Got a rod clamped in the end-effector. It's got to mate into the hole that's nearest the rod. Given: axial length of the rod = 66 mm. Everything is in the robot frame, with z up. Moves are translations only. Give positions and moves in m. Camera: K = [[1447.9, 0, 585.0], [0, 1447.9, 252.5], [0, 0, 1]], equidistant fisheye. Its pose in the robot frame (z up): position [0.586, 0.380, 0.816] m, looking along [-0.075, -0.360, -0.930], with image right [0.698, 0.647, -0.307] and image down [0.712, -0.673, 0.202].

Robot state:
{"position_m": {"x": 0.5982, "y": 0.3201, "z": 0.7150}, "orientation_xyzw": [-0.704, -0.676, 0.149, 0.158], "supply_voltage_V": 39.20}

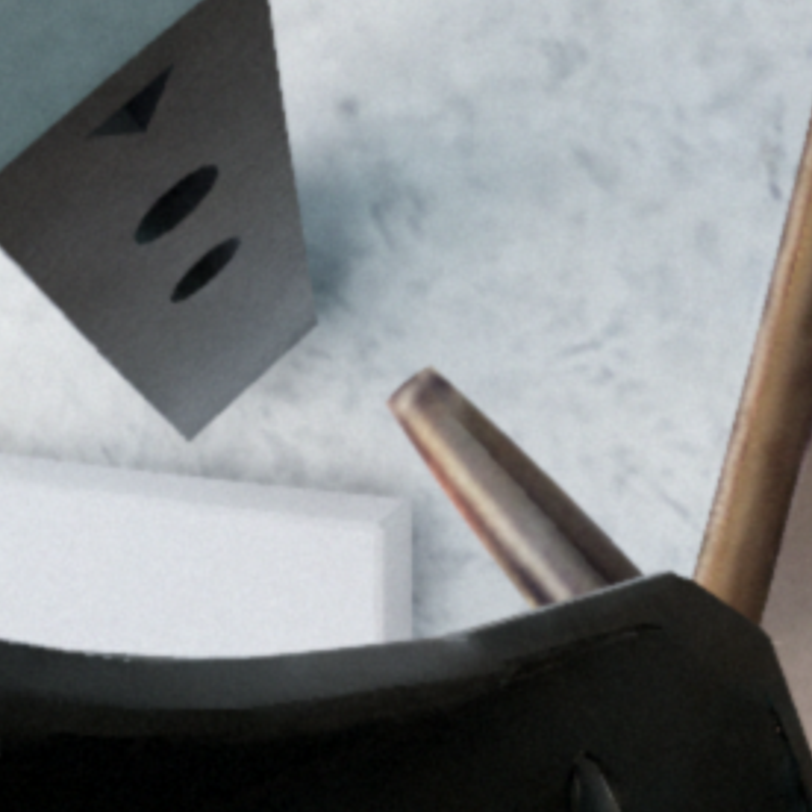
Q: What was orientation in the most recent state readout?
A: [-0.704, -0.676, 0.149, 0.158]

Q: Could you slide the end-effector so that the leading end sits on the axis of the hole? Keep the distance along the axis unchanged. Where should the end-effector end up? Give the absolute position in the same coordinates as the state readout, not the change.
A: {"x": 0.5982, "y": 0.3157, "z": 0.7155}
